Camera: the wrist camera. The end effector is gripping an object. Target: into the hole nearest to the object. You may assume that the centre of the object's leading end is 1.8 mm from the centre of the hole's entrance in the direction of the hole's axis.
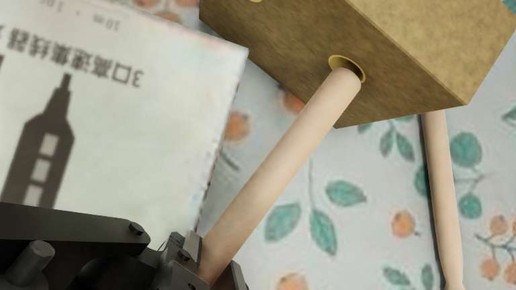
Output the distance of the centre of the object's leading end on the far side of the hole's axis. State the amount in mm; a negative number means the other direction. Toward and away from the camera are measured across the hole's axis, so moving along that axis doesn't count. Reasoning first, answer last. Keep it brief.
Leading end at (350, 74), hole at (346, 69)
Gap along the axis ≈ 1.8 mm
Pushed straight in, it lands at (352, 71)
Its miss has a component of 2.3 px to the near side
Scale that way ≈ 0.99 px/mm
Offset = 2.3 / 0.99 = 2.3 mm
So: -2.3
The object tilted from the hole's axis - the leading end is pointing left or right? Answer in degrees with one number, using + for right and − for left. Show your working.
Leading end at (350, 74)
50 mm back along its center line: (288, 155)
If it were straight, that would be at (291, 156)
The difference has a component of 3.4 px left
At about 2.15 px/mm, that's 3.4 / 2.15 = 1.6 mm
Its back end leans asin(1.6 / 50) = 2° that way, so its leading end points right
So: 2
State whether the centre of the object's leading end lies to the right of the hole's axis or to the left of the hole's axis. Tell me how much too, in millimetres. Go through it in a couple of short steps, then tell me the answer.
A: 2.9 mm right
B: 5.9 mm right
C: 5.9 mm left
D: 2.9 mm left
Leading end at (350, 74), hole at (346, 69)
Gap along the axis ≈ 1.8 mm
Pushed straight in, it lands at (352, 71)
Its miss has a component of 6.0 px right
Scale that way ≈ 2.05 px/mm
Offset = 6.0 / 2.05 = 2.9 mm
So: A
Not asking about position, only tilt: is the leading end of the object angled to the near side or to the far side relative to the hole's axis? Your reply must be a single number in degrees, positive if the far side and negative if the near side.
-2
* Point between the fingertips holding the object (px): (200, 269)
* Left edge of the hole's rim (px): (330, 59)
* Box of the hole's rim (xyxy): [330, 56, 363, 82]
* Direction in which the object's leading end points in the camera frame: [0.61, -0.79, 0.09]
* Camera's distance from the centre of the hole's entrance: 17.0 cm
